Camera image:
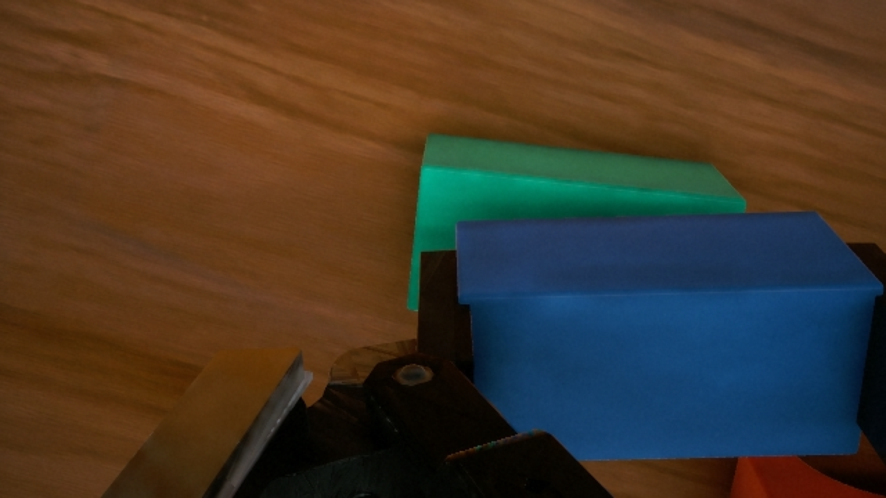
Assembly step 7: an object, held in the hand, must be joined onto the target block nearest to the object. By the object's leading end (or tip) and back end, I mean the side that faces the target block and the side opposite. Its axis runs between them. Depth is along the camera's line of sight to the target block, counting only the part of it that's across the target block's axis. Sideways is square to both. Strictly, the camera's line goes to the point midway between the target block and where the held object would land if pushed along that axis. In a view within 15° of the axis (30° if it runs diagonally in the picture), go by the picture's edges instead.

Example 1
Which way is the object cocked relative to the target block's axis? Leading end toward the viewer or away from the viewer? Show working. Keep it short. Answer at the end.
If it were straight, the object would be seen about 22° from end-on
It's seen about 28° from end-on
Its back end leans 28 - 22 = 6° away from the viewer, so its leading end points toward the viewer
Answer: toward
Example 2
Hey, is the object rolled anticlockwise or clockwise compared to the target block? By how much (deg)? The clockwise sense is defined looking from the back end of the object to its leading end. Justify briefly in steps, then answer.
Across its leading end, its midline runs from [456, 296] to [807, 287]
Matched to the target block, that would run from [457, 275] to [803, 308]
So it's rolled about 8° anticlockwise
Answer: anticlockwise, 8°
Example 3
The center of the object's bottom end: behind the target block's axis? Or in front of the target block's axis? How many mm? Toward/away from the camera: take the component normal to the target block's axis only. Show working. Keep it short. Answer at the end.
Leading end at [632, 292], target block at [573, 257]
Gap along the axis ≈ 16.8 mm
Pushed straight on, it lands at [618, 260]
Its miss has a component of 17.5 px away from the viewer
Scale that way ≈ 5.07 px/mm
Offset = 17.5 / 5.07 = 3.5 mm
Answer: behind, 3.5 mm
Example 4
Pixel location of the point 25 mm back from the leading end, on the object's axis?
[661, 366]
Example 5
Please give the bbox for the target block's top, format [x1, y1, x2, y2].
[405, 164, 749, 346]
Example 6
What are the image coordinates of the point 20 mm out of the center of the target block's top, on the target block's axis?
[585, 295]
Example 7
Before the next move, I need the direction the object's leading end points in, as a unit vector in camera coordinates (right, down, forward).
[-0.01, -0.40, 0.92]
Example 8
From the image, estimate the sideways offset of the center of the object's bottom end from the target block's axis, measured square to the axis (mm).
8.3 mm
